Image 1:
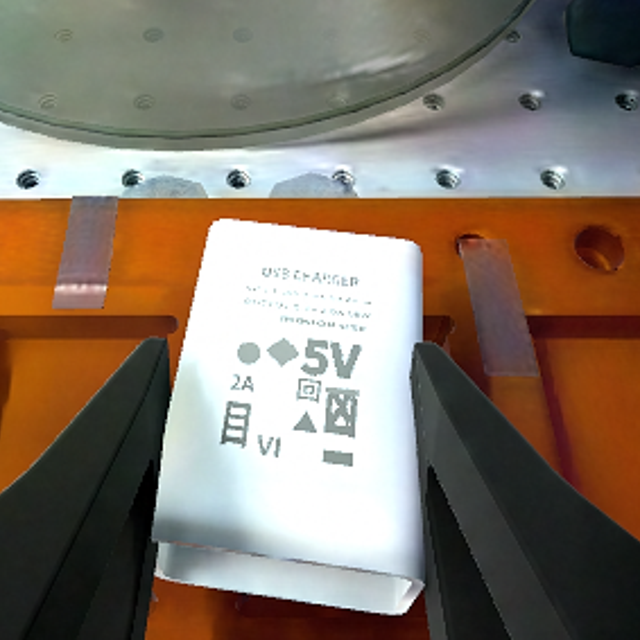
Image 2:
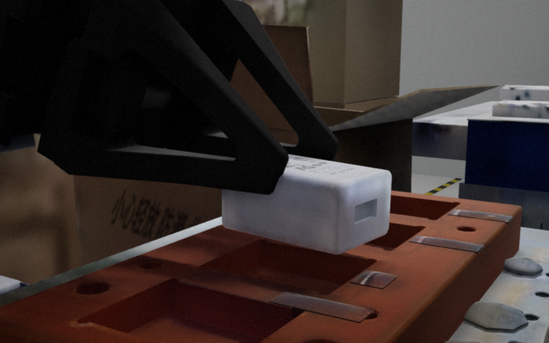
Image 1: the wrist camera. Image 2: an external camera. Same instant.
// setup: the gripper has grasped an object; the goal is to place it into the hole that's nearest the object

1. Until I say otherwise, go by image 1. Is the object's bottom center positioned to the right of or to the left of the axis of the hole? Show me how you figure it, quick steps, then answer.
Bottom at [295, 428], hole at [357, 448]
Gap along the axis ≈ 8.3 mm
Pushed straight in, it lands at [293, 445]
Its miss has a component of 63.2 px left
Scale that way ≈ 6.2 px/mm
Offset = 63.2 / 6.2 = 10.2 mm
Answer: left

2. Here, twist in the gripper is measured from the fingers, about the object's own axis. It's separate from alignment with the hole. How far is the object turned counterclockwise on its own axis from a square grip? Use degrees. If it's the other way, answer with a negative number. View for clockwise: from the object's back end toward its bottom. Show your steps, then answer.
Across its bottom, its midline runs from [191, 414] to [400, 442]
Square in the fingers, that would run from [190, 426] to [400, 430]
So it's rolled about 6° clockwise
Answer: -6

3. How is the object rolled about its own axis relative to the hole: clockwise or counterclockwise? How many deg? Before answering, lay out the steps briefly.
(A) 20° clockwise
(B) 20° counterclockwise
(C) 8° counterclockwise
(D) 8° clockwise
Across its bottom, its midline runs from [191, 414] to [400, 442]
Matched to the hole, that would run from [189, 428] to [400, 428]
So it's rolled about 8° clockwise
Answer: D
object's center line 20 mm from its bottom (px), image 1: [299, 377]
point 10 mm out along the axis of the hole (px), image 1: [363, 427]
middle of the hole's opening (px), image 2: [289, 263]
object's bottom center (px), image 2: [305, 232]
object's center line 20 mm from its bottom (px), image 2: [307, 173]
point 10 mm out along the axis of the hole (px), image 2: [289, 234]
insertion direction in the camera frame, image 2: [-0.01, 0.98, 0.18]
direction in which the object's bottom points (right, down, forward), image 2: [-0.01, 0.98, 0.19]
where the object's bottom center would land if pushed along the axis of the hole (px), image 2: [305, 255]

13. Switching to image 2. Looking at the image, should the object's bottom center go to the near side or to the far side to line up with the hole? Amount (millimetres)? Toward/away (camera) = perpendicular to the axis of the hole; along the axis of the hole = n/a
near side, 8.9 mm

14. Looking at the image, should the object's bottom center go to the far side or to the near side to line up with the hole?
near side
